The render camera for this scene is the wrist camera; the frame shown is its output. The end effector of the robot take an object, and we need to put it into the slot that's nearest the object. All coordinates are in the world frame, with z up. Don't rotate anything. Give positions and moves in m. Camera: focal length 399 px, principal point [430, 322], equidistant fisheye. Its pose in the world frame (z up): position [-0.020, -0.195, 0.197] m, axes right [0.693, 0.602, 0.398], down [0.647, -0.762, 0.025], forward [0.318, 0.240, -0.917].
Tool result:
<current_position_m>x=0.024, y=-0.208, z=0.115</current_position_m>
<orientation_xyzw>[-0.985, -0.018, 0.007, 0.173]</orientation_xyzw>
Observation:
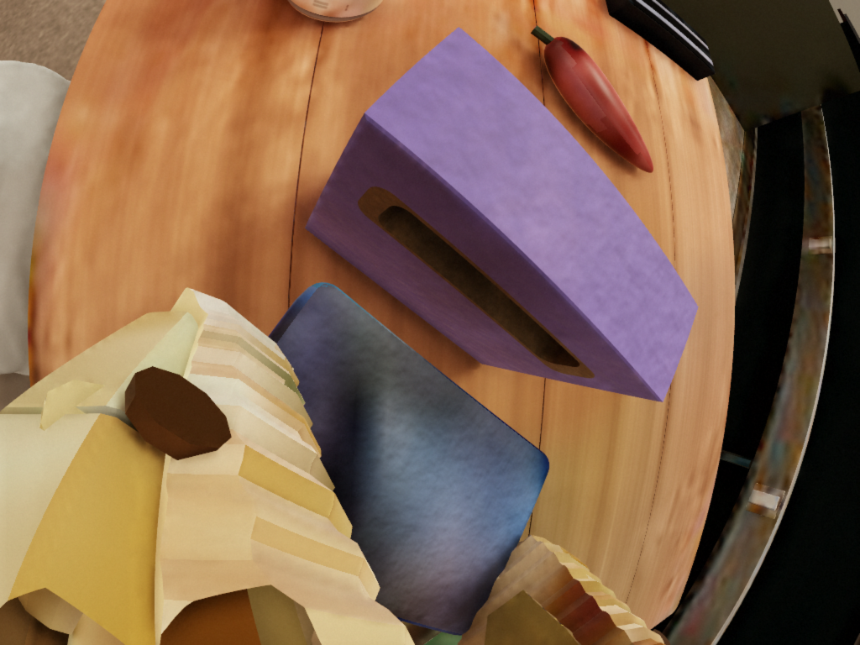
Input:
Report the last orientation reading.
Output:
[-0.985, -0.018, 0.007, 0.173]
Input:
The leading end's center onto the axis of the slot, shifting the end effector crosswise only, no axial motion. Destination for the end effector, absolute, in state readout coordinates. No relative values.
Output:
x=0.033, y=-0.207, z=0.091
